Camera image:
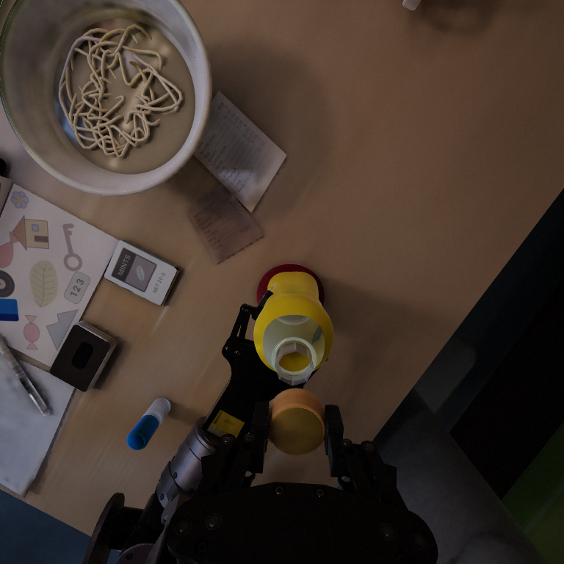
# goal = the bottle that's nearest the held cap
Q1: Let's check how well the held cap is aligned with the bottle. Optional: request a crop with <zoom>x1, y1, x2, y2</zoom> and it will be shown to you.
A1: <zoom>240, 350, 370, 480</zoom>
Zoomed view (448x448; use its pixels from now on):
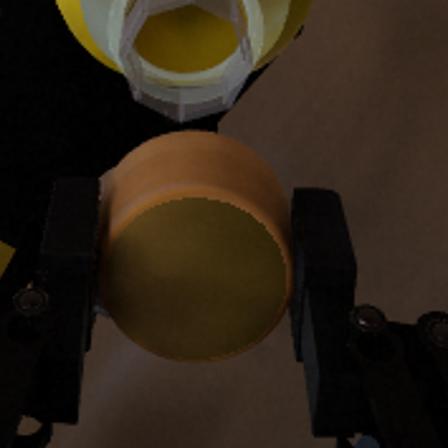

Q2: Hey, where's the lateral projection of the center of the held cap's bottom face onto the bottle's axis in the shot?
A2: (189, 145)

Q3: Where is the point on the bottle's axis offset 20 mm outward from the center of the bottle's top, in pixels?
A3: (188, 111)

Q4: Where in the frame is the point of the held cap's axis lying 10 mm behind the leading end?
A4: (195, 253)

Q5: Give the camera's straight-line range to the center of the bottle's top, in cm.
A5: 21.8 cm

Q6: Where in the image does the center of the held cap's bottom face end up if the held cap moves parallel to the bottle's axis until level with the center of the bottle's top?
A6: (190, 121)

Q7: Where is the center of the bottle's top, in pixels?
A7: (186, 60)

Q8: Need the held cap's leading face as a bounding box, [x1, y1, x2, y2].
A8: [99, 128, 288, 299]

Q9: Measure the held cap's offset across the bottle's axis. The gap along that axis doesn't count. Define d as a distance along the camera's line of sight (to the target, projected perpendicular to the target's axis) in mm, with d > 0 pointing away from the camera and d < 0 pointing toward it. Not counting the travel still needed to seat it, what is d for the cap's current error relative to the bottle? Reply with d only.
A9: 12.7

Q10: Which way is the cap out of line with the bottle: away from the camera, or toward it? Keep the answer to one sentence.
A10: It is out of line away from the camera.

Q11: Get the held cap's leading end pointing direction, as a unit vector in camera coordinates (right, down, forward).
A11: [0.03, -0.19, 0.98]

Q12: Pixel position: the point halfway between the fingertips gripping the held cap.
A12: (194, 241)

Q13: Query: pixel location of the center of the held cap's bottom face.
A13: (193, 215)

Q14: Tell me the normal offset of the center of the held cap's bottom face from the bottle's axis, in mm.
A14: 12.7 mm
